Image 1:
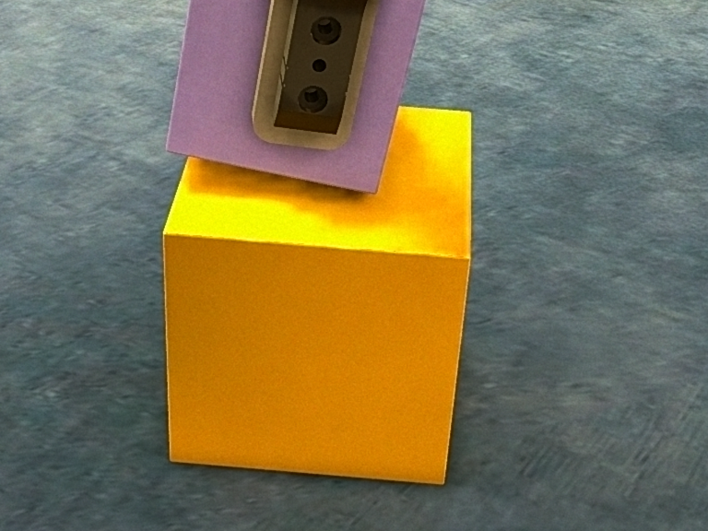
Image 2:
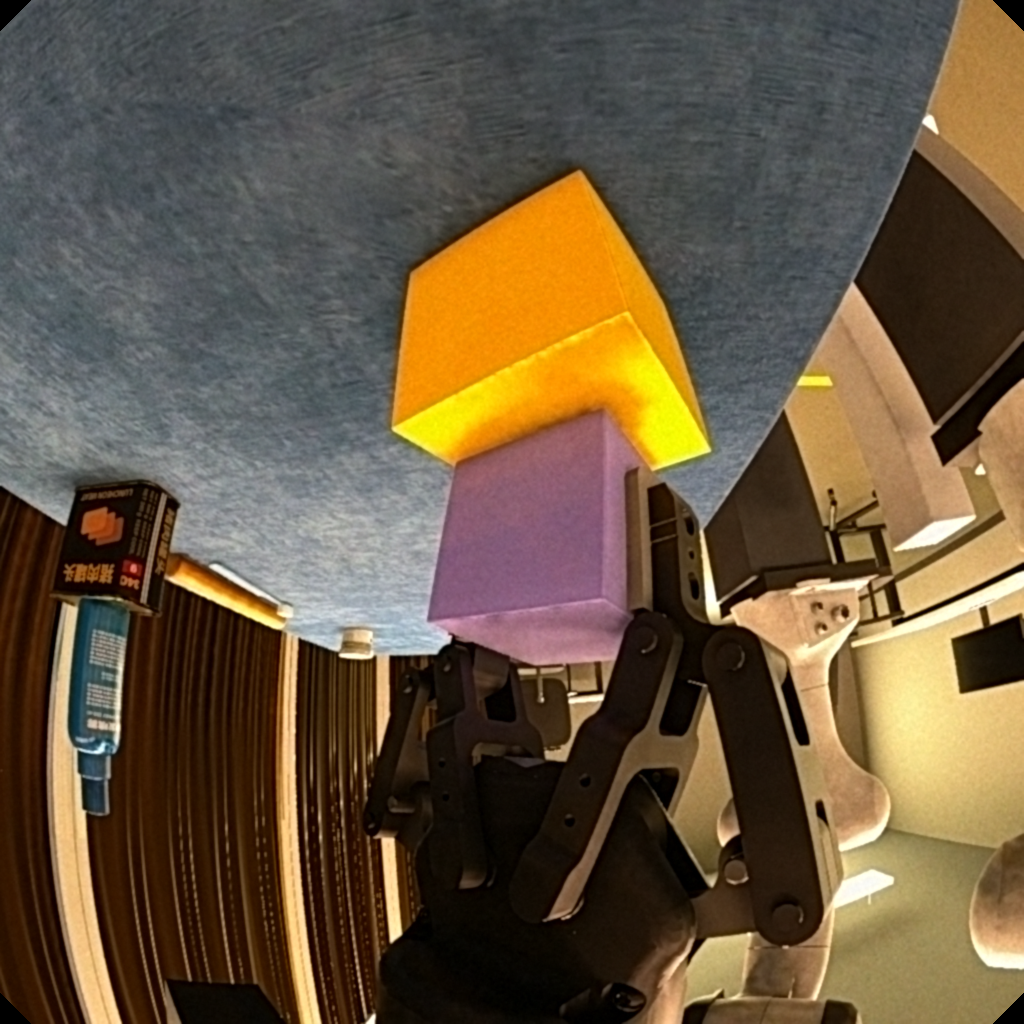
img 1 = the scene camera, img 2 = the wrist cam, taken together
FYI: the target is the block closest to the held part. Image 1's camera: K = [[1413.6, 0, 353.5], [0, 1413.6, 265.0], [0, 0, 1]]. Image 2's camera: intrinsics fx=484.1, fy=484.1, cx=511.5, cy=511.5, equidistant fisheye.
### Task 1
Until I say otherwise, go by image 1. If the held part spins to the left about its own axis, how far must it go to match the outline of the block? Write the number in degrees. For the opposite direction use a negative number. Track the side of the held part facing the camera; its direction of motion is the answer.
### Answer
+1.8
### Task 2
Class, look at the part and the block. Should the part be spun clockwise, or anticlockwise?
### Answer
clockwise
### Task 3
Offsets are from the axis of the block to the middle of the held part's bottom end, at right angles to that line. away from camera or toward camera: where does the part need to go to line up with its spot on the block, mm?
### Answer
toward camera, 8 mm
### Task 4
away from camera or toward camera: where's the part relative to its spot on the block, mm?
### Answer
away from camera, 8 mm
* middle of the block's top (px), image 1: (329, 167)
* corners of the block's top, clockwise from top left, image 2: (389, 430), (630, 311), (712, 451), (530, 511)
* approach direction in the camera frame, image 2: [-0.05, -0.91, 0.41]
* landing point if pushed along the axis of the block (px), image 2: (567, 464)
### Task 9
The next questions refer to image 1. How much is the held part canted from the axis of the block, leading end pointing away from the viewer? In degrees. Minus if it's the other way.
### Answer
-3.7
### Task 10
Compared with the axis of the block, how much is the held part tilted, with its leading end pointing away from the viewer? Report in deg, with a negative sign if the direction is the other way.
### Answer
-3.7
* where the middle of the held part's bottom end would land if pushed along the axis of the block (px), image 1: (279, 149)
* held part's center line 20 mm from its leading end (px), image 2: (566, 539)
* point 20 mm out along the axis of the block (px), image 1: (332, 94)
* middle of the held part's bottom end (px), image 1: (279, 128)
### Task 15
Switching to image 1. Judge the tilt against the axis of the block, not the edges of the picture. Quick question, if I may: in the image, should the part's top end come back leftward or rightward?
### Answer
It should come back 9.3° leftward.
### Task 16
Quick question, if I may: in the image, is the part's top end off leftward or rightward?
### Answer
It is off 9.3° rightward.
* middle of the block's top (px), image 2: (566, 438)
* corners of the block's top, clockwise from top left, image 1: (209, 90), (471, 110), (471, 258), (161, 233)
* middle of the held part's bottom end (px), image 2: (569, 480)
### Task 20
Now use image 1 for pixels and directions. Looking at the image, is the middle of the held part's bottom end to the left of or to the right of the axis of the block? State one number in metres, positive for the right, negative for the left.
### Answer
-0.012
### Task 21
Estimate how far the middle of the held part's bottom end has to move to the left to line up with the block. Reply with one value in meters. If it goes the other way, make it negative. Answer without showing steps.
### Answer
-0.012
